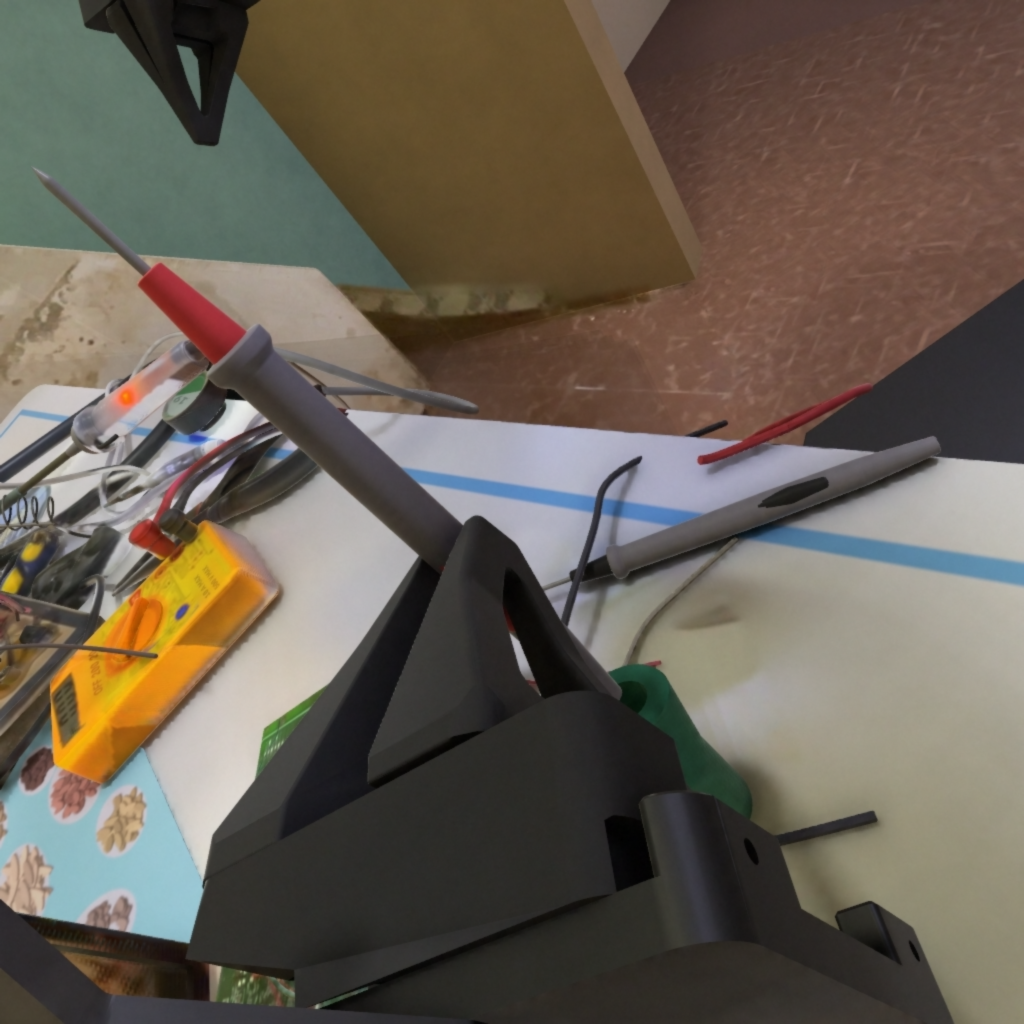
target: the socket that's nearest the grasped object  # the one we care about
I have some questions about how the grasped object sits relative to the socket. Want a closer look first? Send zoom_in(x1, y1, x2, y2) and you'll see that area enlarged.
zoom_in(580, 650, 710, 780)
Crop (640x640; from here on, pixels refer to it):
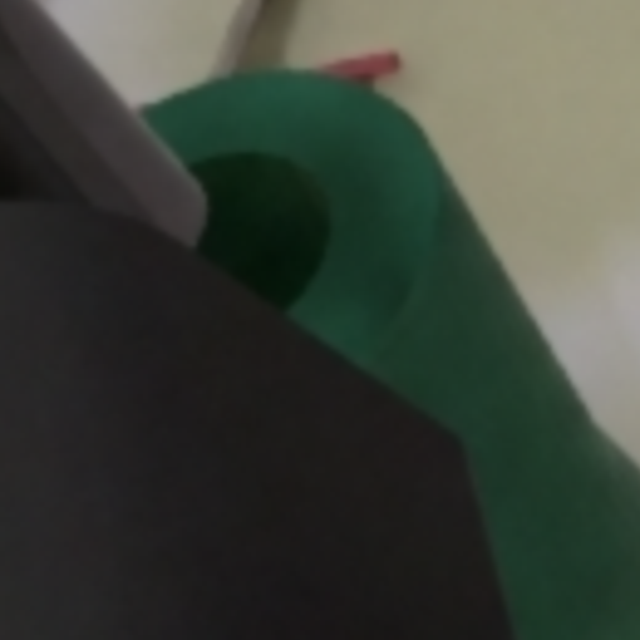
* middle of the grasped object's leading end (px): (162, 231)
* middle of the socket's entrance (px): (207, 254)
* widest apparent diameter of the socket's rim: 265 px
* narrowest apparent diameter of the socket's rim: 181 px
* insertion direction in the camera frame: [0.48, 0.77, 0.43]
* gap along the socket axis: 7.4 mm
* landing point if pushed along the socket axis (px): (223, 326)
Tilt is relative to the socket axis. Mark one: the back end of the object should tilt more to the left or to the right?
right
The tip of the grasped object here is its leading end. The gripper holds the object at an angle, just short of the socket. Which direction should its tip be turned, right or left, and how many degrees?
Left, 12 degrees
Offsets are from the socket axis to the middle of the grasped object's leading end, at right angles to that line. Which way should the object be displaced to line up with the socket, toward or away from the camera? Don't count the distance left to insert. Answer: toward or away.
away
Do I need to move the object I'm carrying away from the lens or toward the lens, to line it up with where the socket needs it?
I need to move it away from the lens.
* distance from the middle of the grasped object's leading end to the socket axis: 5.3 mm
